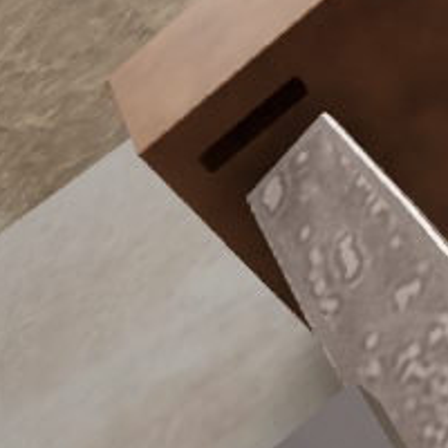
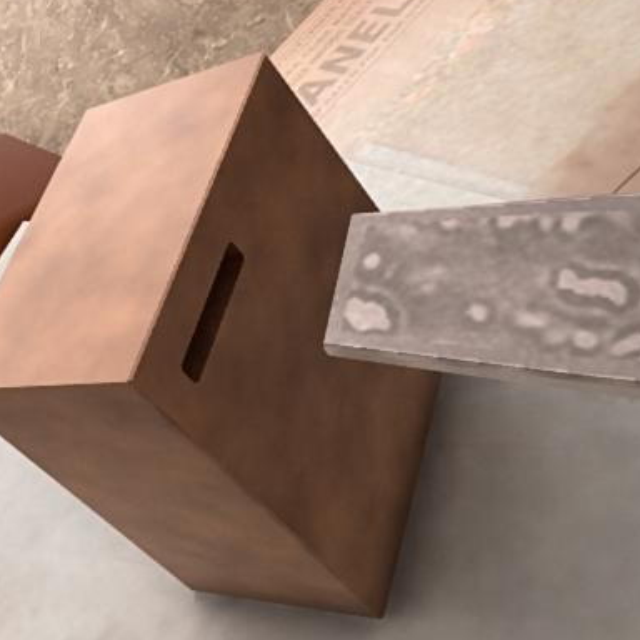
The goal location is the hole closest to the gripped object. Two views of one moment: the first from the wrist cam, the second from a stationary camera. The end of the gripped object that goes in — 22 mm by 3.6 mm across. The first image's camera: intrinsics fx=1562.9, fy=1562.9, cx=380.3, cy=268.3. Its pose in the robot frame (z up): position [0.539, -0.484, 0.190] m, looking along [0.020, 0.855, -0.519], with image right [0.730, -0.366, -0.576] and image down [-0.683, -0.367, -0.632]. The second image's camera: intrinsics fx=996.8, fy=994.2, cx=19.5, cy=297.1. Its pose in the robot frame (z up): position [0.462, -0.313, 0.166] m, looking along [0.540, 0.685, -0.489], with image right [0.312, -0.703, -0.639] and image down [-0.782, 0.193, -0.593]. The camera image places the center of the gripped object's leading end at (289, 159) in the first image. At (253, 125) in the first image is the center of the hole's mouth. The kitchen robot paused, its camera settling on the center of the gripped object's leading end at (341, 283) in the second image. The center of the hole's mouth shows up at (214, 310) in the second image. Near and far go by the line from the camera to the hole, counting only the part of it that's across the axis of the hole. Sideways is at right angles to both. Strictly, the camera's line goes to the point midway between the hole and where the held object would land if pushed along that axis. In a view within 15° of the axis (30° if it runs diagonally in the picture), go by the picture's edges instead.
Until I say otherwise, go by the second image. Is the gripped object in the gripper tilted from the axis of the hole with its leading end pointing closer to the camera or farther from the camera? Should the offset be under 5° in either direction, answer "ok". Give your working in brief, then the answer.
If it were straight, the gripped object would be seen about 60° from end-on
It's seen about 71° from end-on
Its back end leans 71 - 60 = 11° farther from the camera, so its leading end points closer to the camera
Final answer: Closer
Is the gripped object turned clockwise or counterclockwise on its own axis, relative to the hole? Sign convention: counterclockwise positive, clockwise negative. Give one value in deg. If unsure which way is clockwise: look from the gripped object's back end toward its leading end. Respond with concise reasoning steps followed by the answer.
Across its leading end, its midline runs from (326, 353) to (355, 217)
Matched to the hole, that would run from (322, 346) to (358, 224)
So it's rolled about 10° counterclockwise
Final answer: 10
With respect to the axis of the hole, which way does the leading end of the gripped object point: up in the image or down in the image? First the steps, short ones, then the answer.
Leading end at (341, 283)
20 mm back along its center line: (512, 287)
If it were straight, that would be at (500, 264)
The difference has a component of 24.6 px down in the image
At about 8.73 px/mm, that's 24.6 / 8.73 = 2.8 mm
Its back end leans asin(2.8 / 20) = 8° that way, so its leading end points up in the image
Final answer: Up
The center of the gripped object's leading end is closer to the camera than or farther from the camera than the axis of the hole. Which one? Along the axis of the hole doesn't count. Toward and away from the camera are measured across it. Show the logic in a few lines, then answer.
The second image: leading end at (341, 283), hole at (214, 310)
The first image: leading end at (289, 159), hole at (253, 125)
Let g be the gap along the axis, d the offset away from the second image's camera, and s the offset downward in the second image
s ≈ -1.7 mm
In the second image it looks 16.2 mm out along the axis: 0.8 g + 0.61 d = 16.2
In the first image it looks 2.4 mm across the axis (right is positive): 0.79 d - 0.61 s = 2.4
Solving: g = 18.9 mm, d = 1.7 mm
Final answer: Farther
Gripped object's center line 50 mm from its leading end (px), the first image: (421, 346)
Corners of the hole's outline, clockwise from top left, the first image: (195, 158), (295, 74), (310, 91), (211, 174)
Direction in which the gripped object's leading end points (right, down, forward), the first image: [-0.41, -0.57, 0.71]
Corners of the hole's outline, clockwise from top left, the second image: (229, 239), (245, 257), (197, 386), (179, 368)
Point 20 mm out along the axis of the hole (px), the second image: (341, 296)
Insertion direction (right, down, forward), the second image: [-0.66, 0.10, 0.74]
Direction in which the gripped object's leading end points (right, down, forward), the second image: [-0.80, -0.03, 0.61]
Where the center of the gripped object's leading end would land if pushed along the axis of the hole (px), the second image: (220, 297)
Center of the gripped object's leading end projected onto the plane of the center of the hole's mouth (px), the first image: (264, 116)
